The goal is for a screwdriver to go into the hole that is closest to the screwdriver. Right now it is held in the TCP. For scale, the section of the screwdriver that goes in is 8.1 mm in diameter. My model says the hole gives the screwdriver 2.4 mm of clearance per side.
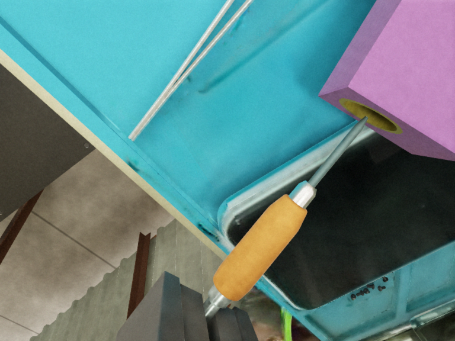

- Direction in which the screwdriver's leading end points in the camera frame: [0.59, -0.78, -0.17]
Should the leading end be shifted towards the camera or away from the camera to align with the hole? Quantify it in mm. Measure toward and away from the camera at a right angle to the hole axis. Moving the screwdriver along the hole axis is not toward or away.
0 mm
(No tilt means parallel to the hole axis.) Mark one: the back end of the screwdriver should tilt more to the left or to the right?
right
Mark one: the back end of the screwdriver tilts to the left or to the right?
left
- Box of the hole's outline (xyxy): [343, 101, 397, 131]
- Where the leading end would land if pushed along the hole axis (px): [368, 115]
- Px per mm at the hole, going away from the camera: 1.0
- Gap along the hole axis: 0 mm
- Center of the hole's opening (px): [369, 116]
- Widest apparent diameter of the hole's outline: 60 px
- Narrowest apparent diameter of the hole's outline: 13 px
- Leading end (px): [367, 116]
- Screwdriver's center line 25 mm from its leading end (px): [297, 201]
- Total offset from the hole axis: 0 mm
